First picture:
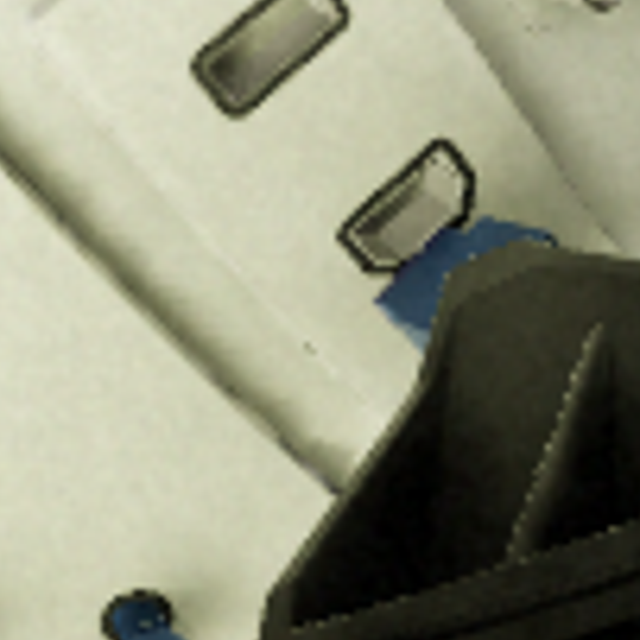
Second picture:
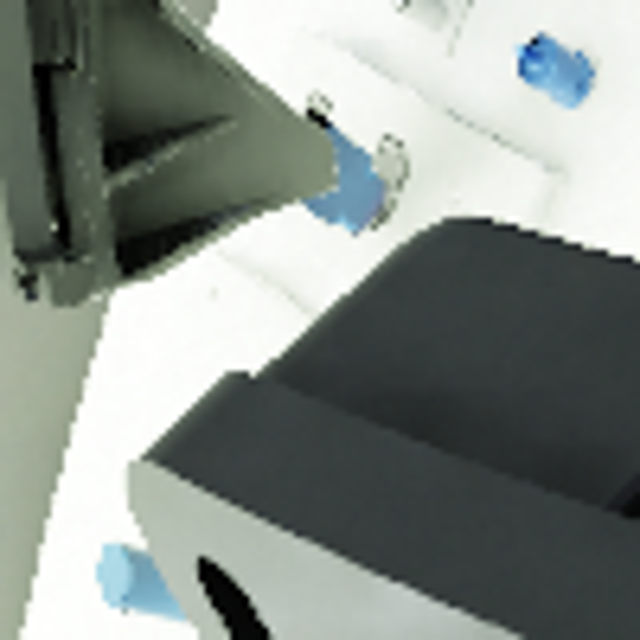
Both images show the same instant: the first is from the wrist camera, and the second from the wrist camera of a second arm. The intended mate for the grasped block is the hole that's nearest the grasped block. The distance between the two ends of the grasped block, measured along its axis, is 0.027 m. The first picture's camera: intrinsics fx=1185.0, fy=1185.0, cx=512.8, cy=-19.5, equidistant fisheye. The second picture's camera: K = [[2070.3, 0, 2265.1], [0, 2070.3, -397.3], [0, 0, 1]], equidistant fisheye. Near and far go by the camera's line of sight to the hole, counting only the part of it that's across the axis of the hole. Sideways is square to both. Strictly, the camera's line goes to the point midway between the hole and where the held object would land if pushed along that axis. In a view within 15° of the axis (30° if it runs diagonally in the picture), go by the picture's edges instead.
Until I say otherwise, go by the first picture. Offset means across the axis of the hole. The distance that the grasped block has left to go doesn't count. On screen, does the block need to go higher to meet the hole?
Yes

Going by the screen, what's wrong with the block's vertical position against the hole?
It's low

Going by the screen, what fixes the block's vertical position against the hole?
Bring it higher

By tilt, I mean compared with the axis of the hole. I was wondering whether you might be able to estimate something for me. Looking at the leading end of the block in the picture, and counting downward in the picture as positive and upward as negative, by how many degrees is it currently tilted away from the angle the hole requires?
+12.2°
